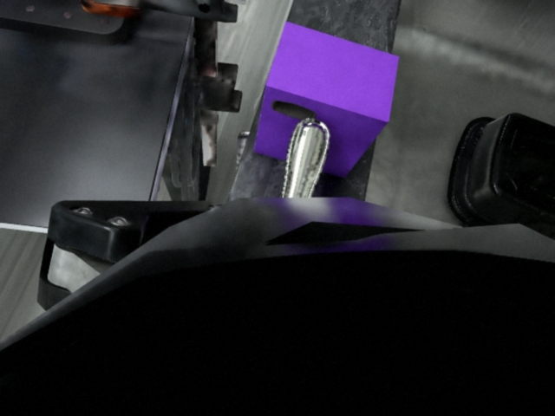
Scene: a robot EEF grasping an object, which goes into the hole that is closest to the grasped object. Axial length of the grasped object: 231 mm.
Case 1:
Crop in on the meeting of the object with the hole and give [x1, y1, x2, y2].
[210, 80, 360, 230]
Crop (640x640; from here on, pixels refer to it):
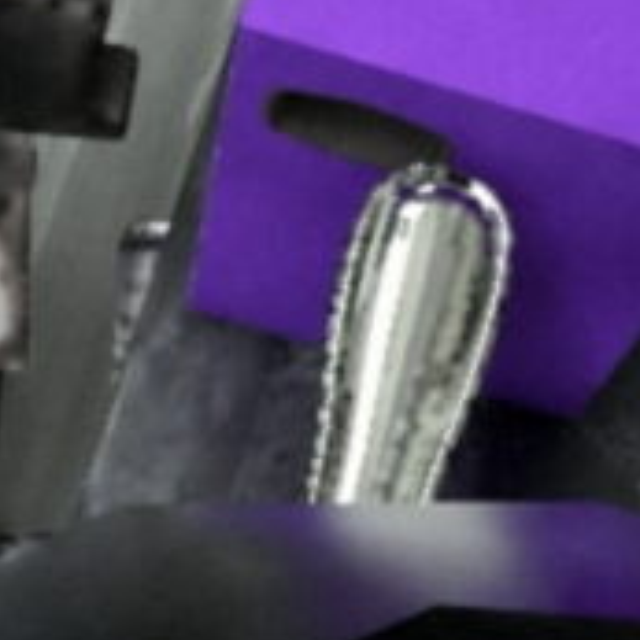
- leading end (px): [449, 174]
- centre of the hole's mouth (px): [357, 133]
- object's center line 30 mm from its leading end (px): [391, 400]
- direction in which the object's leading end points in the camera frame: [0.25, -0.94, 0.23]
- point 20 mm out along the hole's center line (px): [320, 271]
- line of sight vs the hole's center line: 54.3 deg
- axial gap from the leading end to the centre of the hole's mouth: 2 mm
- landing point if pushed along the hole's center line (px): [451, 163]
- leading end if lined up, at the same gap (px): [354, 144]
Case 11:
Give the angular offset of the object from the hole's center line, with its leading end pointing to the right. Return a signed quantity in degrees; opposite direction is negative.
0.4
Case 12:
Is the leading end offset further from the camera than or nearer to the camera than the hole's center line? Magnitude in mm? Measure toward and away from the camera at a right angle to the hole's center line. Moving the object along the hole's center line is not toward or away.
further, 1 mm
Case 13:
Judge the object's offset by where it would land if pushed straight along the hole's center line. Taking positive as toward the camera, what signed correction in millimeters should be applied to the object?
+1 mm
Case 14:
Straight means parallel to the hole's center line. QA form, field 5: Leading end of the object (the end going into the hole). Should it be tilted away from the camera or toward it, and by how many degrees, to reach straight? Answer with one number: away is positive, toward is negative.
7.6°
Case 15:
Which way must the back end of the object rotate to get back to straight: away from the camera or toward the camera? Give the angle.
Toward the camera, 7.6°
